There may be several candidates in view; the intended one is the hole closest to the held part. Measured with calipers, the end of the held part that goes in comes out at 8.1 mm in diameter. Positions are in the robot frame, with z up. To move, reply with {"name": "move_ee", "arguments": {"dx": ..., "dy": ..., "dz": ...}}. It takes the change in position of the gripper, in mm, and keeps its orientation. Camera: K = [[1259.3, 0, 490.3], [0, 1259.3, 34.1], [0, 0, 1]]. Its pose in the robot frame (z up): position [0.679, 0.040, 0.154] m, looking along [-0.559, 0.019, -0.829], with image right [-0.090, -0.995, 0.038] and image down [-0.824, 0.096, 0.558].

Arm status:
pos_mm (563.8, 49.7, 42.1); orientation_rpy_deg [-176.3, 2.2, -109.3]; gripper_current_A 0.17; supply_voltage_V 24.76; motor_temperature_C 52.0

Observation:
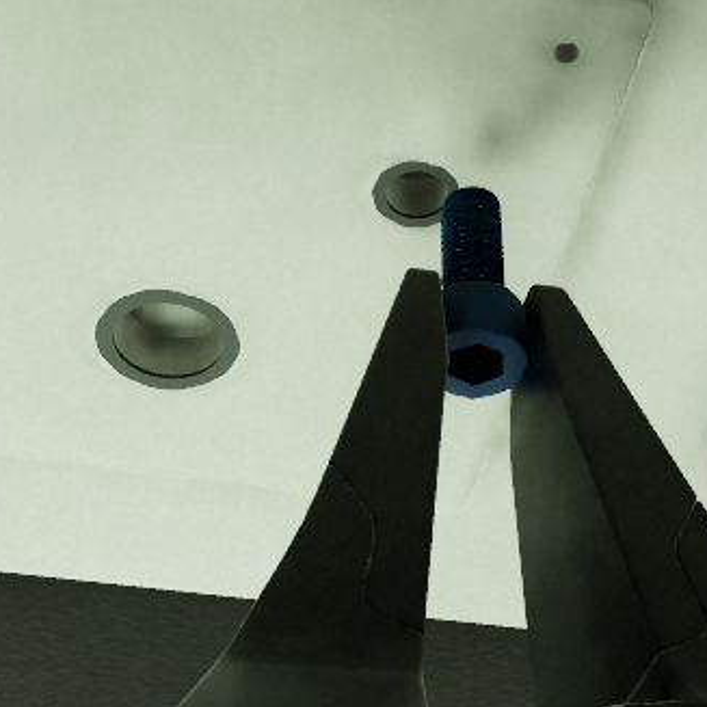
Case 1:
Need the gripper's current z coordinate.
42.1

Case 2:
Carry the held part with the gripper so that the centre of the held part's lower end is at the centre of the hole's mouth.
{"name": "move_ee", "arguments": {"dx": -4.2, "dy": 8.2, "dz": -8.1}}
